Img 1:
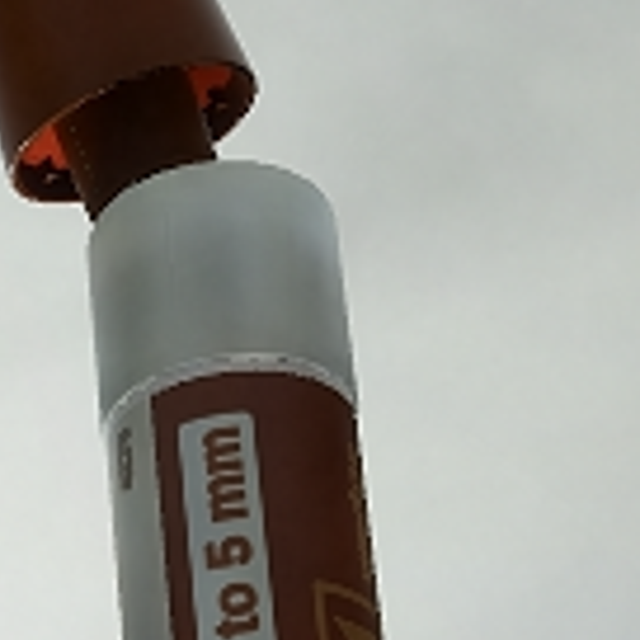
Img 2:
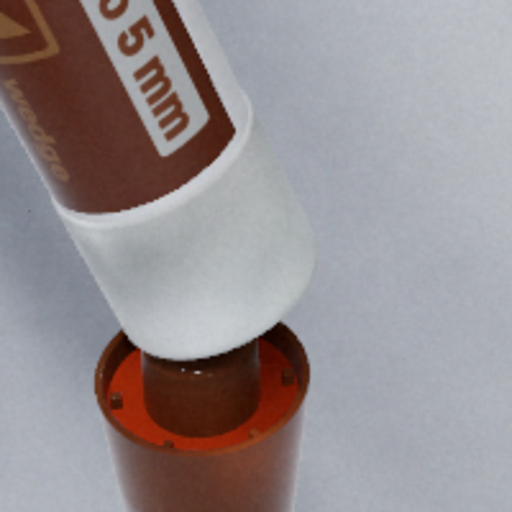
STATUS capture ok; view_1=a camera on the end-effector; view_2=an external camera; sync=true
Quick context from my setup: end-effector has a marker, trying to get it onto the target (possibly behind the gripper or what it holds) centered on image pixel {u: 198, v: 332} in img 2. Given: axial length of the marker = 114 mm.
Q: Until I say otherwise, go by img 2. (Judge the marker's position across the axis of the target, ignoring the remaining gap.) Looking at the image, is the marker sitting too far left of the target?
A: No

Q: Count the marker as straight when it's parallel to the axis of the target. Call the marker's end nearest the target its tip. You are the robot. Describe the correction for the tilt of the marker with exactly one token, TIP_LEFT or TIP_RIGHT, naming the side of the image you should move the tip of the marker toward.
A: TIP_LEFT

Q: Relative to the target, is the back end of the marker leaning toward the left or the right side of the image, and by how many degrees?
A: Toward the left side, 19 degrees

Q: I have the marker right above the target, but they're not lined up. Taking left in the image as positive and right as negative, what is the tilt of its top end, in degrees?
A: 19°

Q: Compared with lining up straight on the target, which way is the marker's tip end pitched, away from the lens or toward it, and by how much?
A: Toward the lens, 5°

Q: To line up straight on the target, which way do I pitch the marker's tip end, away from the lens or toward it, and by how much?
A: Away from the lens, 5°

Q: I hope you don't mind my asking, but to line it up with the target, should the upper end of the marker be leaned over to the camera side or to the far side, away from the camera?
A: Camera side

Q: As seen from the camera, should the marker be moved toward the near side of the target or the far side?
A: near

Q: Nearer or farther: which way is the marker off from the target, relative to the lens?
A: Farther

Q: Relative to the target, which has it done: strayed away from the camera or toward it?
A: away
